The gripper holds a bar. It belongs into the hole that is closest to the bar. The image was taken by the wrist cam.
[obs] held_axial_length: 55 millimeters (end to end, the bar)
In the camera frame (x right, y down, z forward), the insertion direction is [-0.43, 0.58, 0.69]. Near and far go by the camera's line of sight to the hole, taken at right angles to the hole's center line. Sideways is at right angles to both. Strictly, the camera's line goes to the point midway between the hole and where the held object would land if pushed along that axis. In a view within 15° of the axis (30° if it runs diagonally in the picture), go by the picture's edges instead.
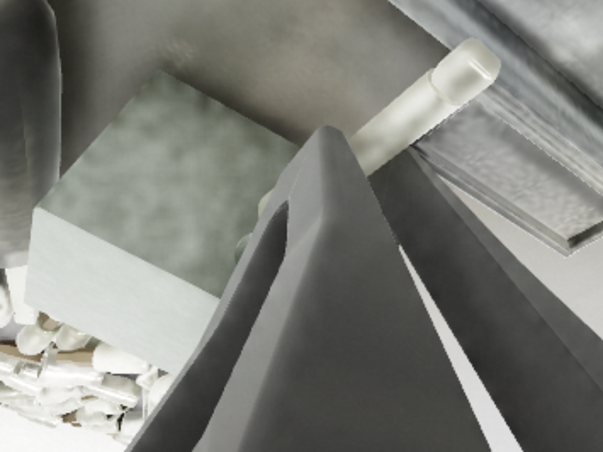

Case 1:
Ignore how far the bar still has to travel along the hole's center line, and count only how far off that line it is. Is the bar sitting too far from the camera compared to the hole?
Yes
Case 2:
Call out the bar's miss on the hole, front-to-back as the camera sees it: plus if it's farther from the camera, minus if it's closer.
+7.9 mm
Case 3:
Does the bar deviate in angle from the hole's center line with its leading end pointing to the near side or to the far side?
Far side
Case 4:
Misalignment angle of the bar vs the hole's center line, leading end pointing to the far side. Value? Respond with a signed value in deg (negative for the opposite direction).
2
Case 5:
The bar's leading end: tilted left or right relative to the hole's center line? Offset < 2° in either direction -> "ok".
Left
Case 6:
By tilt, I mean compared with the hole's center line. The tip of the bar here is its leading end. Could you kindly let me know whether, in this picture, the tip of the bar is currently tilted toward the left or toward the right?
The tip is tilted toward the left.
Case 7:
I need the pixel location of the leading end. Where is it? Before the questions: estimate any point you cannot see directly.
[280, 219]
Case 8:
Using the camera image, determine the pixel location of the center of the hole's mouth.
[274, 263]
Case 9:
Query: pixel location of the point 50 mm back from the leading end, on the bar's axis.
[450, 77]
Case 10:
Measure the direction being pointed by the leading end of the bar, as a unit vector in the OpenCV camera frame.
[-0.54, 0.46, 0.70]
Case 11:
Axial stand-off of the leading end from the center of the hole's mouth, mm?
1.7 mm
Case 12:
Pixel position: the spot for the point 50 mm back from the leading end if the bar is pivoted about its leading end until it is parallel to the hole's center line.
[408, 35]
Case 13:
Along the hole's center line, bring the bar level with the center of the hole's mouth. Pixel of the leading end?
[277, 224]
